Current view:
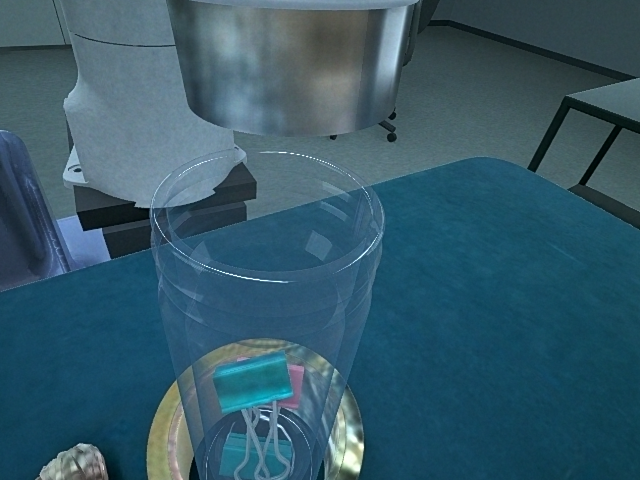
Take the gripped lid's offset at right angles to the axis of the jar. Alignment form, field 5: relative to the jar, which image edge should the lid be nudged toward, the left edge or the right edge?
Left edge
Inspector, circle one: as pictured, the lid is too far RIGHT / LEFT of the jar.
Right
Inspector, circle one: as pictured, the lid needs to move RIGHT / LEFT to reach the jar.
Left
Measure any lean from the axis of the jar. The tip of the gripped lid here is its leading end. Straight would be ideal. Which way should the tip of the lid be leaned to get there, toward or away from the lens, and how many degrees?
Away from the lens, 2°
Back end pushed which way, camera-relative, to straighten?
Toward the camera.
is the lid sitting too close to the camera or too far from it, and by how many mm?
too far from the camera, 4.5 mm
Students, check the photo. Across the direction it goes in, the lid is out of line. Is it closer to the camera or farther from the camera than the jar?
Farther
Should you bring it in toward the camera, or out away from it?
In toward the camera
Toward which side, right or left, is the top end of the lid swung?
left
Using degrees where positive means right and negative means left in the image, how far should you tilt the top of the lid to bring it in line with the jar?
4°
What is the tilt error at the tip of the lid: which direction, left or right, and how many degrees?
Right, 4°
